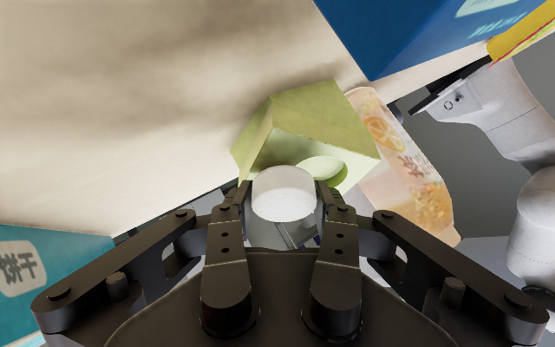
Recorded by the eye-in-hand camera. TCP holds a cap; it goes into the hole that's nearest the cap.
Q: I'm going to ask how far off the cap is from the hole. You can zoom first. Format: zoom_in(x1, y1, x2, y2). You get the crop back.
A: zoom_in(190, 60, 400, 270)
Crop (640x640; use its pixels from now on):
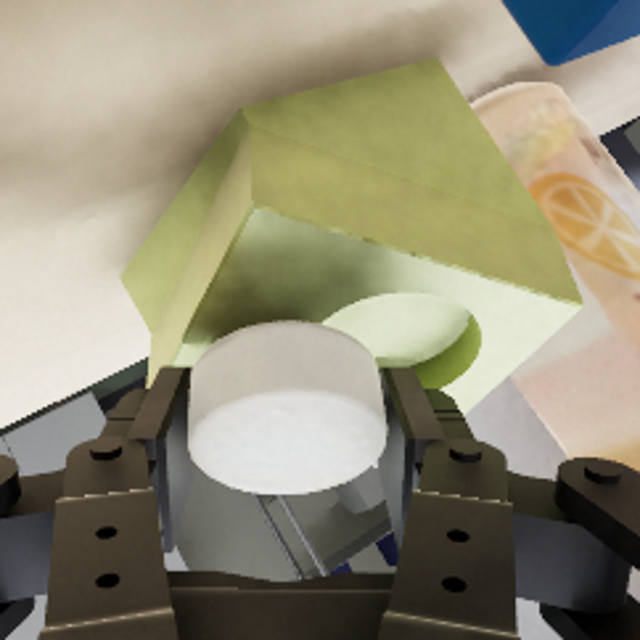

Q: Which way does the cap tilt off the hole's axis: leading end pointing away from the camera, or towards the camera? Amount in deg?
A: 1° towards

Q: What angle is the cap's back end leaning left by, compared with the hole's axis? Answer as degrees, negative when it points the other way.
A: 0

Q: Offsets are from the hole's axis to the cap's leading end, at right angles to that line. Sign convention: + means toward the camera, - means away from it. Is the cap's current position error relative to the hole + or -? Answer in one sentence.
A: The error is +.

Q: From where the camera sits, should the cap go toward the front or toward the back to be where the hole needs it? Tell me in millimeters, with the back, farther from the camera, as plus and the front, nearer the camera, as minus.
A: +12.4 mm
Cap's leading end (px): (283, 380)
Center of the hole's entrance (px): (392, 353)
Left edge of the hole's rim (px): (304, 363)
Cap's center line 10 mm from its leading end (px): (286, 420)
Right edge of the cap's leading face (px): (378, 369)
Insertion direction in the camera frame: [-0.03, -0.78, 0.63]
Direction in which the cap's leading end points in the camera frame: [-0.03, -0.78, 0.62]
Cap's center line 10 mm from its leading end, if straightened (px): (286, 420)
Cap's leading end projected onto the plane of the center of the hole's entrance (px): (281, 330)
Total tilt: 1°
